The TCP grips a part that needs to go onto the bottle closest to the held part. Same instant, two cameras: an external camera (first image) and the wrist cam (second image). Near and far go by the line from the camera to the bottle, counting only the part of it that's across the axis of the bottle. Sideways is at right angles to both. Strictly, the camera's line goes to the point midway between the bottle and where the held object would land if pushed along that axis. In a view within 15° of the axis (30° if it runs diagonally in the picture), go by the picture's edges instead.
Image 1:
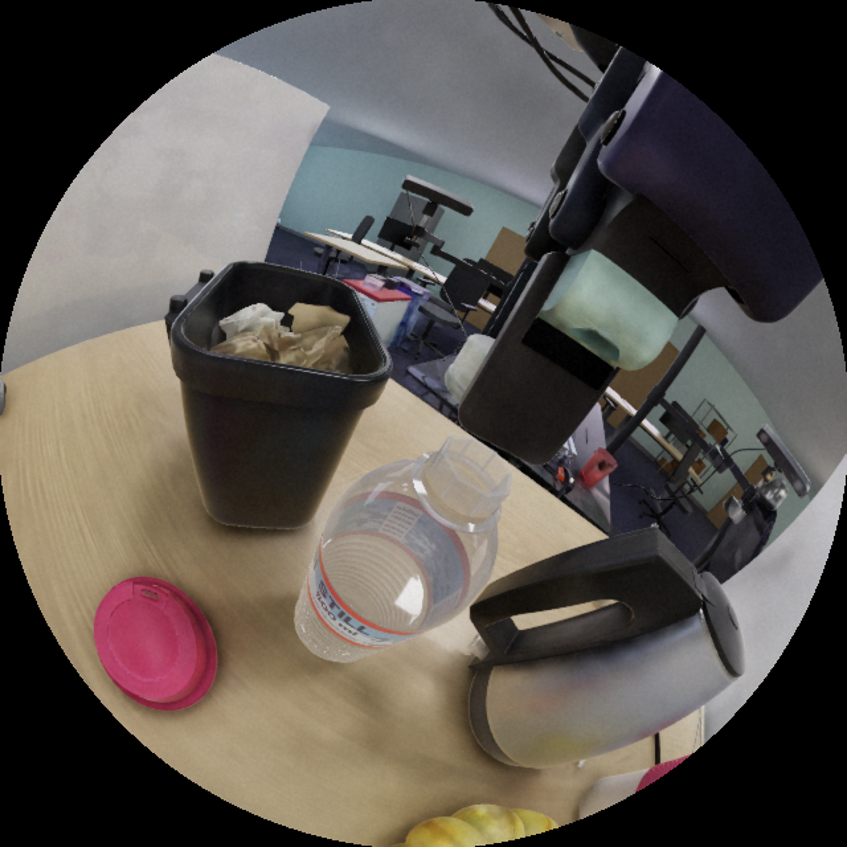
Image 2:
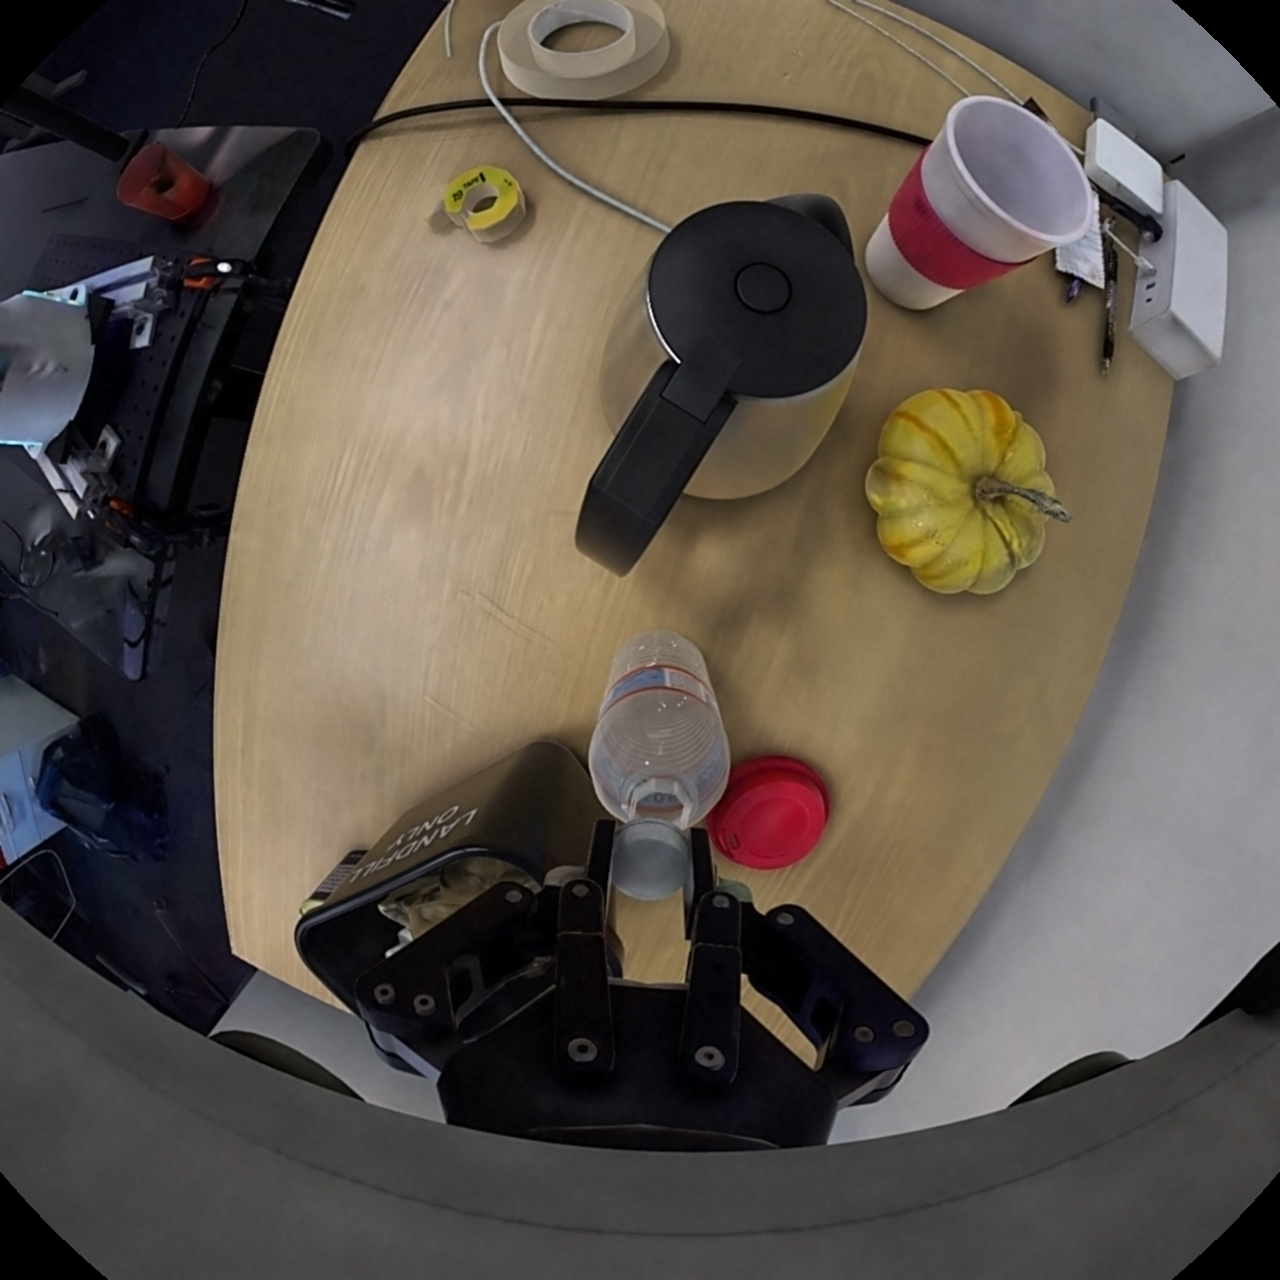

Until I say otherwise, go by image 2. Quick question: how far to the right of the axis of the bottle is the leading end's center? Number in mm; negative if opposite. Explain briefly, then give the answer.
Leading end at (649, 850), bottle at (659, 814)
Gap along the axis ≈ 16.4 mm
Pushed straight on, it lands at (650, 826)
Its miss has a component of 9.3 px to the left
Scale that way ≈ 2.63 px/mm
Offset = 9.3 / 2.63 = 3.5 mm
So: -3.5

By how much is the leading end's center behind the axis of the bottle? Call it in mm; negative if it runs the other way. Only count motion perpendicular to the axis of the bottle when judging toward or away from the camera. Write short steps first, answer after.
Image 2: leading end at (649, 850), bottle at (659, 814)
Image 1: leading end at (494, 402), bottle at (479, 463)
Let g be the gap along the axis, d the offset away from image 2's camera, and s the offset to the right in image 2
s ≈ -3.5 mm
In image 2 it looks 13.1 mm out along the axis: 0.51 g + 0.86 d + 0.01 s = 13.1
In image 1 it looks 14.5 mm out along the axis: 0.85 g - 0.21 d - 0.48 s = 14.5
Solving: g = 16.4 mm, d = 5.5 mm
So: 5.5

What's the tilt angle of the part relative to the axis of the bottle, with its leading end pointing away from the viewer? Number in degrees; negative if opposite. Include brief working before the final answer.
If it were straight, the part would be seen about 34° from end-on
It's seen about 35° from end-on
Its back end leans 35 - 34 = 1° away from the viewer, so its leading end points toward the viewer
So: -1

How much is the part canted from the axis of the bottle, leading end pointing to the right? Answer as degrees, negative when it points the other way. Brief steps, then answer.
Leading end at (649, 850)
10 mm back along its center line: (648, 867)
If it were straight, that would be at (649, 866)
The difference has a component of 0.3 px to the left
At about 2.93 px/mm, that's 0.3 / 2.93 = 0.1 mm
Its back end leans asin(0.1 / 10) = 1° that way, so its leading end points to the right
So: 1
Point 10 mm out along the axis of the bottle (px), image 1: (499, 438)
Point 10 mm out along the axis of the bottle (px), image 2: (659, 828)
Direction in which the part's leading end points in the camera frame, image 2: [0.04, -0.25, 0.97]
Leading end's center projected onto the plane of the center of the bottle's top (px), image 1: (462, 448)
